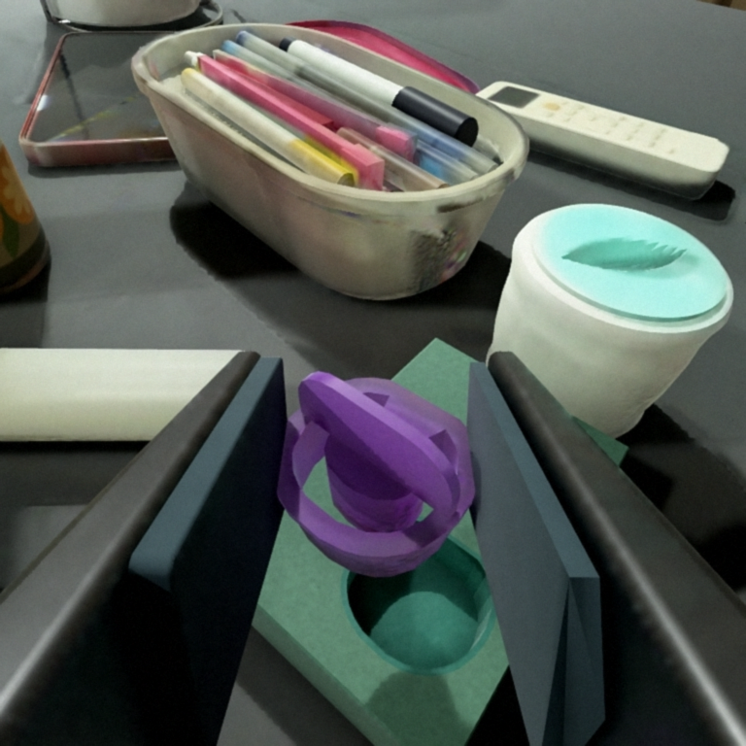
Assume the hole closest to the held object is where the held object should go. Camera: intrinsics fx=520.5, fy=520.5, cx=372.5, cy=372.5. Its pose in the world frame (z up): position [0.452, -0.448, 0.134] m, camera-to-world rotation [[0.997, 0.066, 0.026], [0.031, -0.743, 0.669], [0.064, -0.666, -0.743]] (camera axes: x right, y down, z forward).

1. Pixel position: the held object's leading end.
[375, 495]

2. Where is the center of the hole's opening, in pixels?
[419, 587]

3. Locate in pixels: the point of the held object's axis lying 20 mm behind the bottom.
[374, 419]

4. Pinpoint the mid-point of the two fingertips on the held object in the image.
[375, 422]

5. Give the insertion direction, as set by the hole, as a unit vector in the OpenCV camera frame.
[-0.06, 0.67, 0.74]

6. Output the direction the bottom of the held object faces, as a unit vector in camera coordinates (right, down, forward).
[0.01, 0.66, 0.75]

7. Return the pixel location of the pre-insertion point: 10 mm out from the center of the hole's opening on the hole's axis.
[426, 569]

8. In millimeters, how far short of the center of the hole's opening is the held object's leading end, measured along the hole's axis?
36 mm

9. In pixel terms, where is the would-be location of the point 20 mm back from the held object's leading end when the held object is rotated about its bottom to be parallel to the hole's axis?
[386, 419]

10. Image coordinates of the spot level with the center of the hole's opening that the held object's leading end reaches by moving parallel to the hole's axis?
[364, 579]

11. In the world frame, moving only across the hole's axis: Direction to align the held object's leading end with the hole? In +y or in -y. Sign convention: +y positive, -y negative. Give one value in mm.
-1

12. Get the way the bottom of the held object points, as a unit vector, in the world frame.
[0.08, 0.01, -1.00]

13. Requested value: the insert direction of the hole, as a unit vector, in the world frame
[0.00, 0.00, -1.00]

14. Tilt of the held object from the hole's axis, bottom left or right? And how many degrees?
right, 4.2°

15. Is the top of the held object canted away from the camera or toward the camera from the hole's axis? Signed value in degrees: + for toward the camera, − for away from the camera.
+1.4

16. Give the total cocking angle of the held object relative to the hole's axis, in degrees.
4.4°
